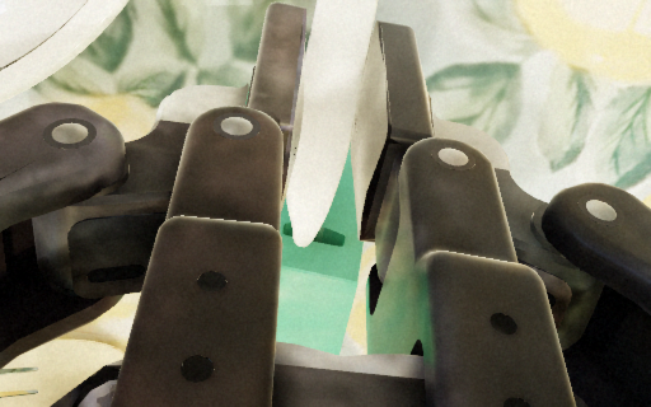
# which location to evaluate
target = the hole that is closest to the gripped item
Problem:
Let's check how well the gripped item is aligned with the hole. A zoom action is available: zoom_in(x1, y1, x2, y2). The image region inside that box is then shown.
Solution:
zoom_in(160, 20, 470, 330)
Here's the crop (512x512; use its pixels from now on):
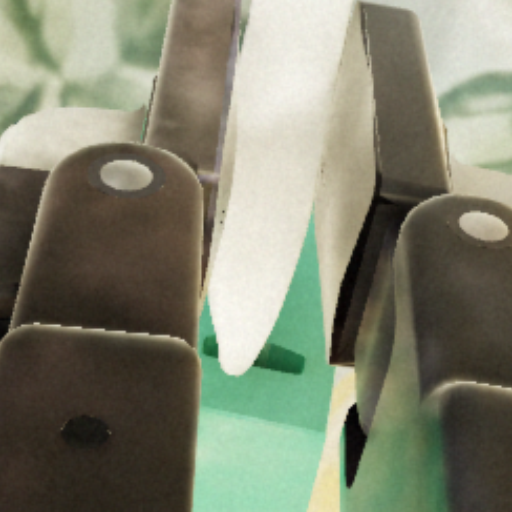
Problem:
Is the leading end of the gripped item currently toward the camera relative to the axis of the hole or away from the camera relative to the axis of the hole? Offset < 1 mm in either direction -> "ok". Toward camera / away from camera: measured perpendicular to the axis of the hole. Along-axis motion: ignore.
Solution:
Toward
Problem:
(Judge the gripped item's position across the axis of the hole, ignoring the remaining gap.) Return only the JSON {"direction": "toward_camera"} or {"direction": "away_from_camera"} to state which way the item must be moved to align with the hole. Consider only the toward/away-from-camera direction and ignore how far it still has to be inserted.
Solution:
{"direction": "away_from_camera"}
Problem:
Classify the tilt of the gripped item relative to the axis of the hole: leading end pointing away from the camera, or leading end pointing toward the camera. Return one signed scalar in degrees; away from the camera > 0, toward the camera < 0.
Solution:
-7
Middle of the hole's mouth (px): [254, 352]
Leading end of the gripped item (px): [234, 369]
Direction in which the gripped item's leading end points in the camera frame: [-0.15, 0.84, 0.53]
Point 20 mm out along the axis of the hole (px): [276, 236]
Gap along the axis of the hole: 3 mm
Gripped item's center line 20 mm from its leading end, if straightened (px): [256, 247]
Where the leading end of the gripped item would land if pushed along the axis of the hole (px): [231, 386]
